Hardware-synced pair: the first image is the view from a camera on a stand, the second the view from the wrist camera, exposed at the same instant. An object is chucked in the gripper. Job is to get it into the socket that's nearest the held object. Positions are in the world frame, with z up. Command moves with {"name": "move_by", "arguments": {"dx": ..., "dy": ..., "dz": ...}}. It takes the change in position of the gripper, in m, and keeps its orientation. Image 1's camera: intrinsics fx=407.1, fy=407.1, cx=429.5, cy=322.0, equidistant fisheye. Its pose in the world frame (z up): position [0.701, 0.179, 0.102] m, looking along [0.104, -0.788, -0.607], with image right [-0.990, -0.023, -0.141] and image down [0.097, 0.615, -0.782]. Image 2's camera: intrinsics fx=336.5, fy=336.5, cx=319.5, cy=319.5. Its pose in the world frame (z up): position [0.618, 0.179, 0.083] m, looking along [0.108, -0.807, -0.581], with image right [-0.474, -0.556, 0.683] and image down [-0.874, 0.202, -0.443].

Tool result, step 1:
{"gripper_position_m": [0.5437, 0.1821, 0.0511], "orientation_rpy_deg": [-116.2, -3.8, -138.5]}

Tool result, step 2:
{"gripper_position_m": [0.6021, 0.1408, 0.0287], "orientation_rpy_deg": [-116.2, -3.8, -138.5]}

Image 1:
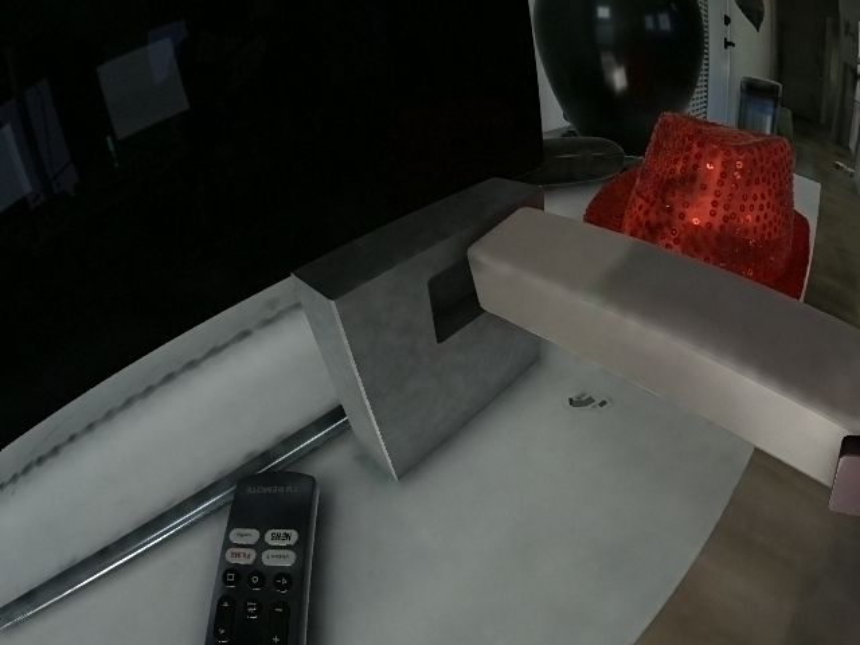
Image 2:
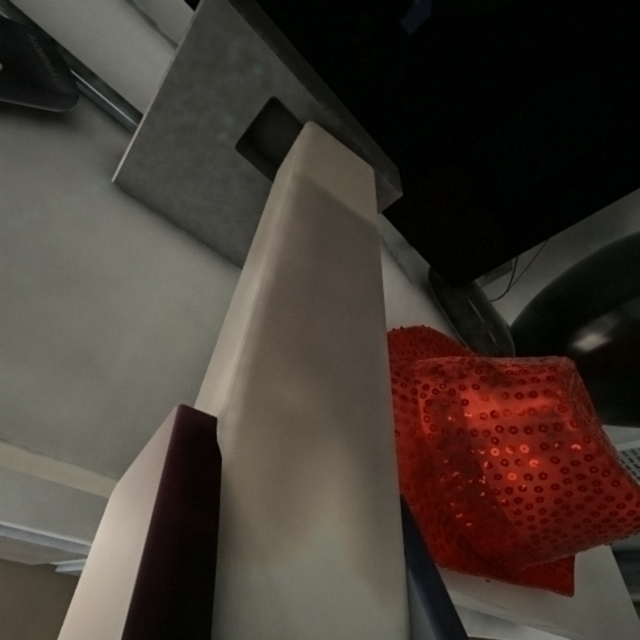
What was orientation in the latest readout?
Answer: [-116.2, -3.8, -138.5]
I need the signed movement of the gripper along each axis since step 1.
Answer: [0.0584, -0.0413, -0.0224]
